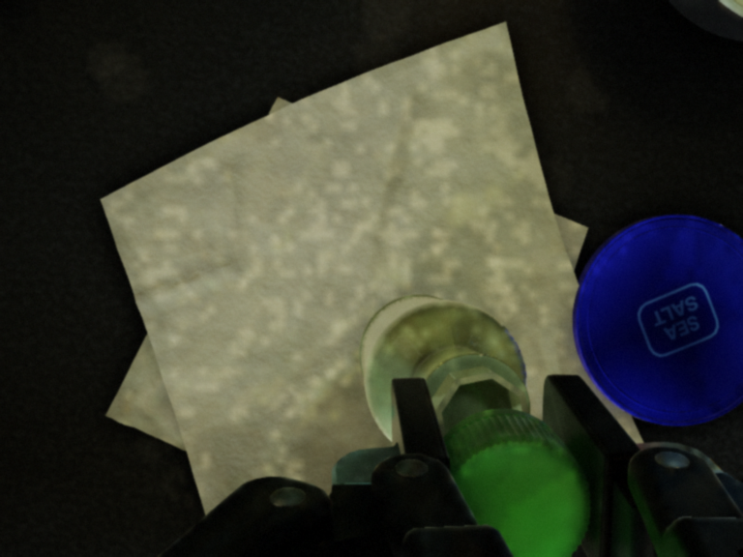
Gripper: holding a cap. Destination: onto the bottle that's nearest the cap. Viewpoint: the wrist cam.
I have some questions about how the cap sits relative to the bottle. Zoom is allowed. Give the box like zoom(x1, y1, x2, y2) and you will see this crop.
zoom(340, 237, 660, 557)
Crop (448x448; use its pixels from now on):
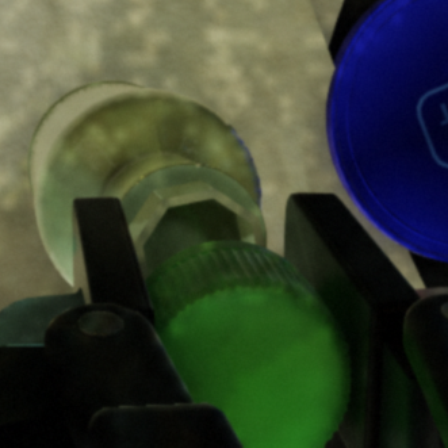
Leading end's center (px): [223, 335]
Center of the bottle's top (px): [201, 258]
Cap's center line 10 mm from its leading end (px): [238, 366]
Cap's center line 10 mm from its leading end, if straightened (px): [239, 354]
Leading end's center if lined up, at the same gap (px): [234, 288]
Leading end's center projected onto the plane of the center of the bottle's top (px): [192, 298]
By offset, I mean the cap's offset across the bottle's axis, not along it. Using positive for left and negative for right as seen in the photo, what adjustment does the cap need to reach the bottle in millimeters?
-1.4 mm
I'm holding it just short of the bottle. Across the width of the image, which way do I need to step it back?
To the right.
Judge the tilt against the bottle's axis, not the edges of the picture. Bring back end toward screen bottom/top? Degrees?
Toward screen top, 8.8°
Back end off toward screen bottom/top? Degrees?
Toward screen bottom, 8.8°
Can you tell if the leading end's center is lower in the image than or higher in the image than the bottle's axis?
Lower
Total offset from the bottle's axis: 6.2 mm
